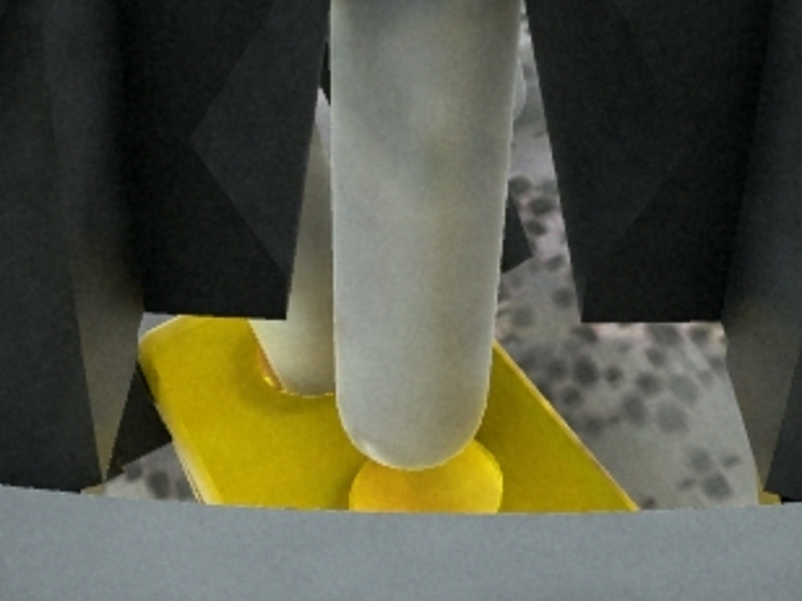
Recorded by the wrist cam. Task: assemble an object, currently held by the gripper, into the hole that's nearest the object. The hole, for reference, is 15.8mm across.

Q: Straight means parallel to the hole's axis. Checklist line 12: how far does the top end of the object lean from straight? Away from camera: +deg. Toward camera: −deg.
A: 4°
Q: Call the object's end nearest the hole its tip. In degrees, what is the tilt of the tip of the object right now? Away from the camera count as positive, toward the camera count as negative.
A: -4°
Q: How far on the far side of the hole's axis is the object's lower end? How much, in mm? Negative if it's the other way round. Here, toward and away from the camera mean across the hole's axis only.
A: 5
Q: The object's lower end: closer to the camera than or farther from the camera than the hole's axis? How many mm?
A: farther, 5 mm
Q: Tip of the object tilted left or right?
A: Left
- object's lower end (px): (410, 433)
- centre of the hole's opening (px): (425, 493)
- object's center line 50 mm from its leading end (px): (425, 24)
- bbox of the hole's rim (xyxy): [354, 434, 498, 556]
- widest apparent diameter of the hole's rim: 148 px
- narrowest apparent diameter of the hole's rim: 118 px
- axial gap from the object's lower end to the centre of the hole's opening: 5 mm
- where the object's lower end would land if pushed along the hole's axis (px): (420, 459)
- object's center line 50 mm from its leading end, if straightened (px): (276, 84)
